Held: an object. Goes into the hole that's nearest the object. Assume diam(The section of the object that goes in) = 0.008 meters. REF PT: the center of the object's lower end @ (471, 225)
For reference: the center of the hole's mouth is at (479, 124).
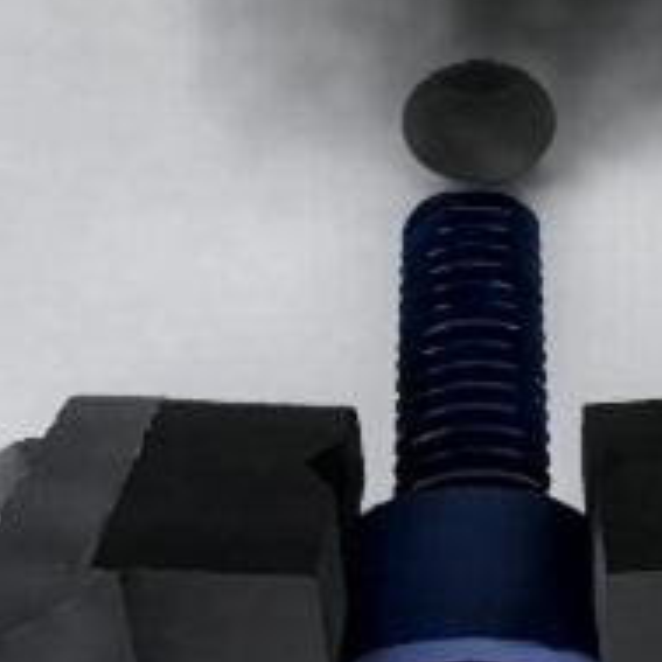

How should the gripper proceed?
Tilt the object's tail end 11 degrees closer to the camera, pivoting on its leading end. Move the object 0.6 mm right and 4.8 mm closer to the camera. Then slide it straight in.

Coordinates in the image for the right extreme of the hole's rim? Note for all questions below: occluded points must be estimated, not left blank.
(555, 123)

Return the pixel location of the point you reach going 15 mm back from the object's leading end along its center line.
(472, 449)

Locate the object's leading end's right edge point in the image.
(540, 225)

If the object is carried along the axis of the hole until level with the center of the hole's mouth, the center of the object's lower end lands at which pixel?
(470, 186)

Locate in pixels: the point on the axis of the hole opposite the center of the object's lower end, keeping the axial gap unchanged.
(480, 162)
